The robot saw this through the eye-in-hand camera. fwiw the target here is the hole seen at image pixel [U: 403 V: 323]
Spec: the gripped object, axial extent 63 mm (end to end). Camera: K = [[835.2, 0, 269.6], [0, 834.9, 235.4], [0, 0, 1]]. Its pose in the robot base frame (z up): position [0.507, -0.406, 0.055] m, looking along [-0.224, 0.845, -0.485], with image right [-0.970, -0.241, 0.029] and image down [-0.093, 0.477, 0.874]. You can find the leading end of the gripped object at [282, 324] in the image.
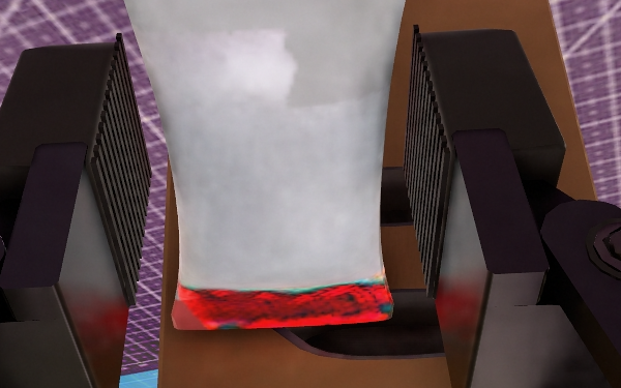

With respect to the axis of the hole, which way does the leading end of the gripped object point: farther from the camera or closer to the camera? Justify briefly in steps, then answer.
Leading end at [282, 324]
30 mm back along its center line: [272, 156]
If it were straight, that would be at [278, 200]
The difference has a component of 45.7 px farther from the camera
At about 8.71 px/mm, that's 45.7 / 8.71 = 5.2 mm
Its rear end leans asin(5.2 / 30) = 10° that way, so its leading end points closer to the camera
Answer: closer
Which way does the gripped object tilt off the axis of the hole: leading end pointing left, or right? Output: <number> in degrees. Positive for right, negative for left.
3
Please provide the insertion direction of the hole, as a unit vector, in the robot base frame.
[-0.27, 0.96, 0.00]
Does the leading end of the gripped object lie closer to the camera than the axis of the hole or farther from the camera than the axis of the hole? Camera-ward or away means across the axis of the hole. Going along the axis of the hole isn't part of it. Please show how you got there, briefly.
Leading end at [282, 324], hole at [403, 323]
Gap along the axis ≈ 2.0 mm
Pushed straight in, it lands at [282, 329]
Its miss has a component of 23.3 px closer to the camera
Scale that way ≈ 7.17 px/mm
Offset = 23.3 / 7.17 = 3.2 mm
Answer: closer
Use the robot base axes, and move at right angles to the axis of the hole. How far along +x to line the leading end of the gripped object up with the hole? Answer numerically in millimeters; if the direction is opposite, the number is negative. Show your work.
Move right ≈ 15.2 mm, along [-0.95, -0.26, 0.19]
Move farther from the camera ≈ 3.2 mm, along [-0.18, -0.05, -0.98]
x: 15.2 × -0.95 + 3.2 × -0.18 = -15.0 mm
Answer: -15.0
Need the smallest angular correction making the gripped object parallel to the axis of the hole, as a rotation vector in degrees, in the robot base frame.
[-10, -3, -1]
